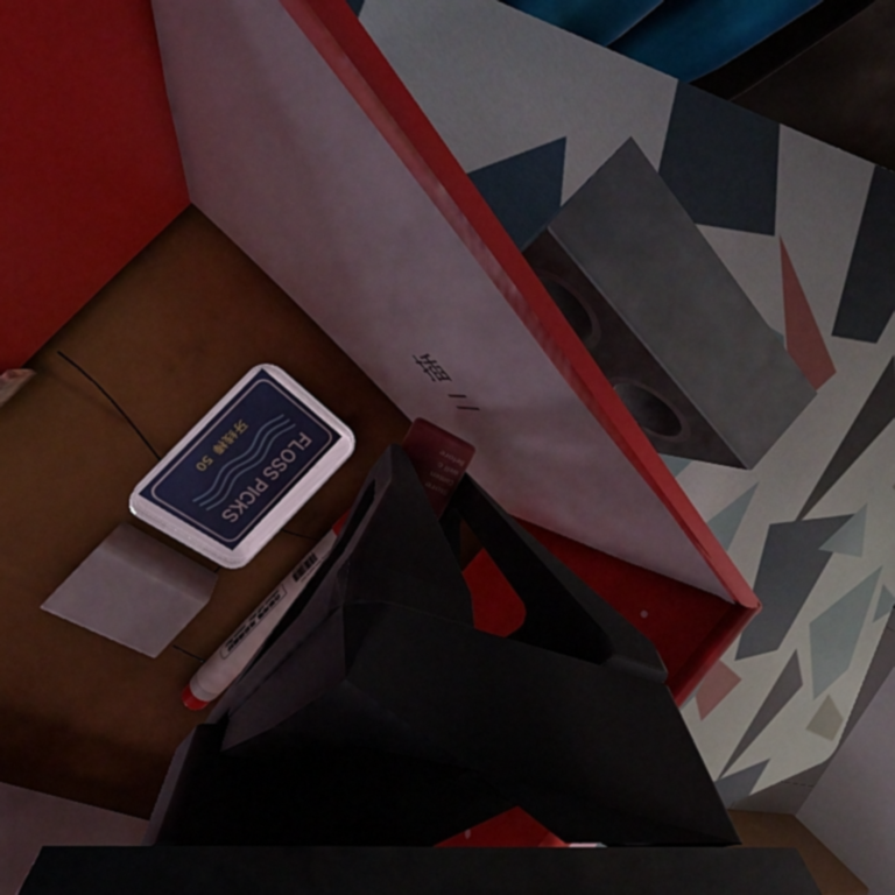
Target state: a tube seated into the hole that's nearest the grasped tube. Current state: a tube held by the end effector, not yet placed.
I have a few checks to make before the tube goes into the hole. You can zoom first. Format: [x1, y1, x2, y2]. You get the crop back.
[350, 180, 650, 480]
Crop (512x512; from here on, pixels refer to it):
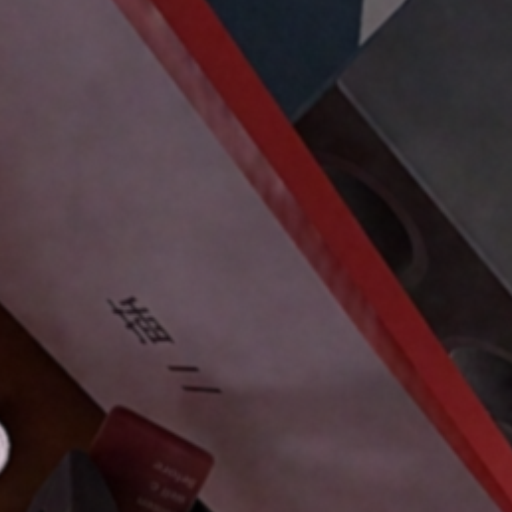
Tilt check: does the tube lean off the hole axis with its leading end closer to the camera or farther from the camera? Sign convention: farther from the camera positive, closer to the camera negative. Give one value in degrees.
-5
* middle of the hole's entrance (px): (355,223)
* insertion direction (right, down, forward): [0.67, -0.74, 0.04]
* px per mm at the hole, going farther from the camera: 2.5
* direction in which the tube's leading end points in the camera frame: [0.48, -0.88, -0.05]
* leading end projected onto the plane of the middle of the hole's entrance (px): (354,224)
